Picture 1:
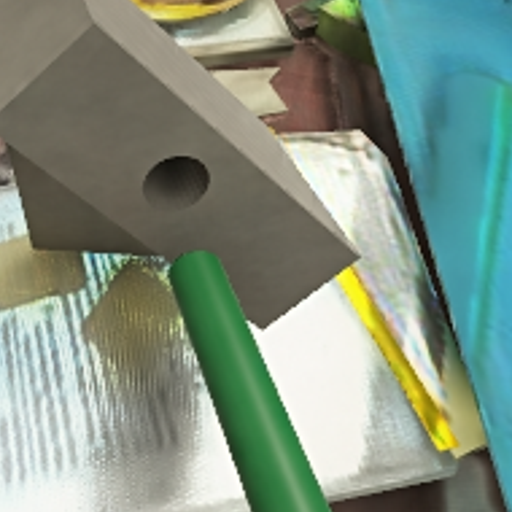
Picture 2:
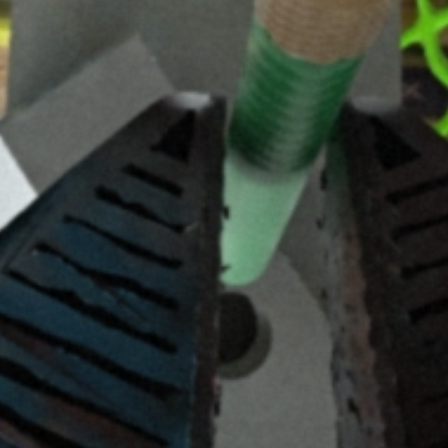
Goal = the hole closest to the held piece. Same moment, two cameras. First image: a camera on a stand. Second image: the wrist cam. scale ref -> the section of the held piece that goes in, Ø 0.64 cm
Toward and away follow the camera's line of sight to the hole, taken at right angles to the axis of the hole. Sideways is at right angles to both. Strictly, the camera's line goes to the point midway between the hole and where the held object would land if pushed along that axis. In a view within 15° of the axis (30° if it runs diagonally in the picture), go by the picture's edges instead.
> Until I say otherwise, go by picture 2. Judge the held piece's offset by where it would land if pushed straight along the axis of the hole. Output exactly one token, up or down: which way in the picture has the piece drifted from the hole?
up
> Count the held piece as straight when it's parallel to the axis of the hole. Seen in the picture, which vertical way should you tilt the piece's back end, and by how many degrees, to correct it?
Down, 7°
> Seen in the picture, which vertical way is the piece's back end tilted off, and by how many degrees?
Up, 7°
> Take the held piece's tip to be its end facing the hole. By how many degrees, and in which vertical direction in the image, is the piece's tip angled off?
7° down
